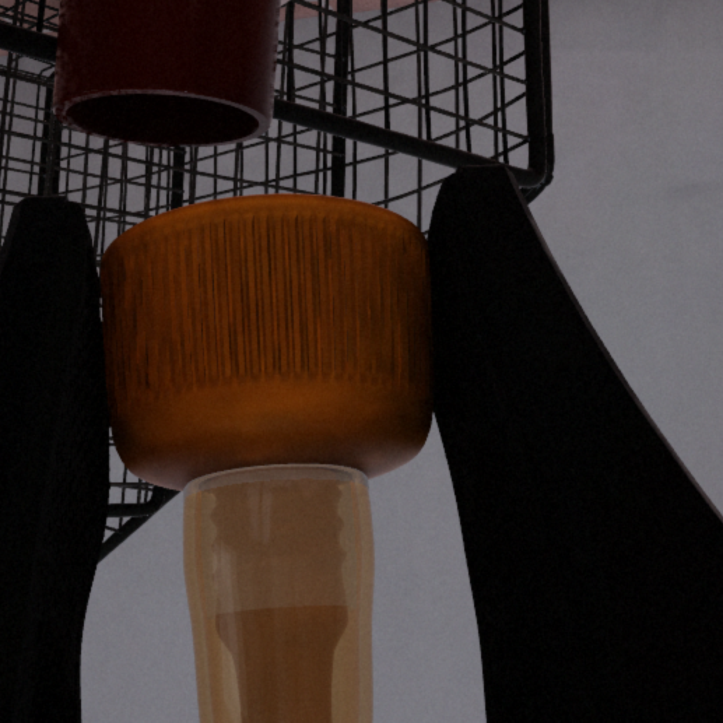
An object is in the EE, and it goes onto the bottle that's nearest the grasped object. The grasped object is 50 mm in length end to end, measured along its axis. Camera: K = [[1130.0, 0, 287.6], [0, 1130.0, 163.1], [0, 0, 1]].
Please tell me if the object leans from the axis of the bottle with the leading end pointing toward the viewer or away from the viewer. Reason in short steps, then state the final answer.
If it were straight, the object would be seen about 82° from end-on
It's seen about 69° from end-on
Its tail end leans 82 - 69 = 13° toward the viewer, so its leading end points away from the viewer
Answer: Away
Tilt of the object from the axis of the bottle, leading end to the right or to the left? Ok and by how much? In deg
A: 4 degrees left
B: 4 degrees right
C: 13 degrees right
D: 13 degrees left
A
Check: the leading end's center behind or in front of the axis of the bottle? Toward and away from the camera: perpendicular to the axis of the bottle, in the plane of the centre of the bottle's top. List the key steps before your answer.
Leading end at x=265, y=259, bottle at x=163, y=121
Gap along the axis ≈ 16.6 mm
Pushed straight on, it lands at x=270, y=99
Its miss has a component of 27.4 px toward the viewer
Scale that way ≈ 2.51 px/mm
Offset = 27.4 / 2.51 = 10.9 mm
Answer: In front
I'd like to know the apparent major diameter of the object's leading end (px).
327
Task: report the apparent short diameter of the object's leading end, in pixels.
119
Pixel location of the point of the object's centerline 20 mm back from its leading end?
x=276, y=461
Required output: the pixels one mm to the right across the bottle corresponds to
9.0
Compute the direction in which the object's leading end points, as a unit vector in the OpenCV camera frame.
[-0.06, -0.90, 0.44]
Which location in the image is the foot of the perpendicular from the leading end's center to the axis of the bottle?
x=154, y=269
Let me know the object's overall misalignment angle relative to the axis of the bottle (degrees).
14
